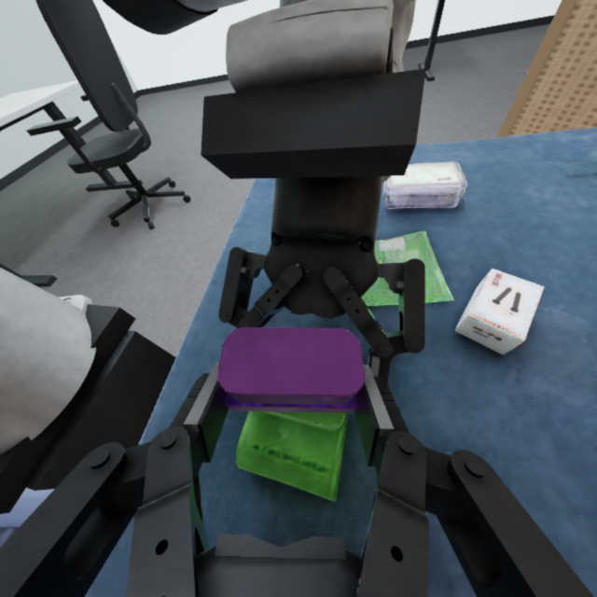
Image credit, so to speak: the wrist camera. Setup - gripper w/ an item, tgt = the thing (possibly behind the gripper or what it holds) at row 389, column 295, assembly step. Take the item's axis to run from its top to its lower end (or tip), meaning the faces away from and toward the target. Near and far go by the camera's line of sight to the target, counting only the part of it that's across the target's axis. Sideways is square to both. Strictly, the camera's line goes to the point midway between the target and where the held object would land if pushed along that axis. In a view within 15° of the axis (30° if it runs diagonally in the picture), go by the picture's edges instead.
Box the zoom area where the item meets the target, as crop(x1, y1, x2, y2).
crop(190, 280, 370, 460)
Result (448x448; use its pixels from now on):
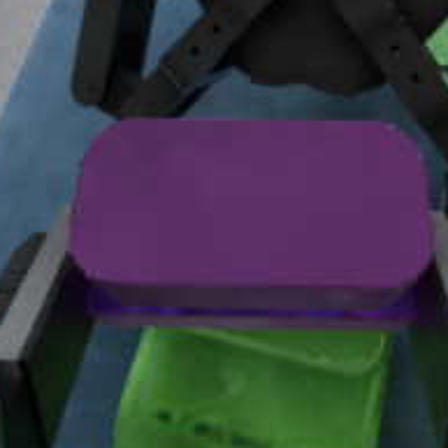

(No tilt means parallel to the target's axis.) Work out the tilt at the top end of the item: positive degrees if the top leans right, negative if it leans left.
+5°

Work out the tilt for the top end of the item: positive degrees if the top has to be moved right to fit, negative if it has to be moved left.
-5°

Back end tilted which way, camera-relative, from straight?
Toward the camera.

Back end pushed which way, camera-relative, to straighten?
Away from the camera.

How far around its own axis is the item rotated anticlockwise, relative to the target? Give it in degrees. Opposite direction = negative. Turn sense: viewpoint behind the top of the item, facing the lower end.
14

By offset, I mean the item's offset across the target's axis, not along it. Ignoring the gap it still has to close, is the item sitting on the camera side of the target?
No
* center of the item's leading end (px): (255, 253)
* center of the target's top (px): (261, 272)
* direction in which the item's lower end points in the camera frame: [0.00, 0.53, 0.85]
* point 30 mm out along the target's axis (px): (238, 233)
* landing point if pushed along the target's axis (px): (260, 261)
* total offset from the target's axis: 0.26 cm
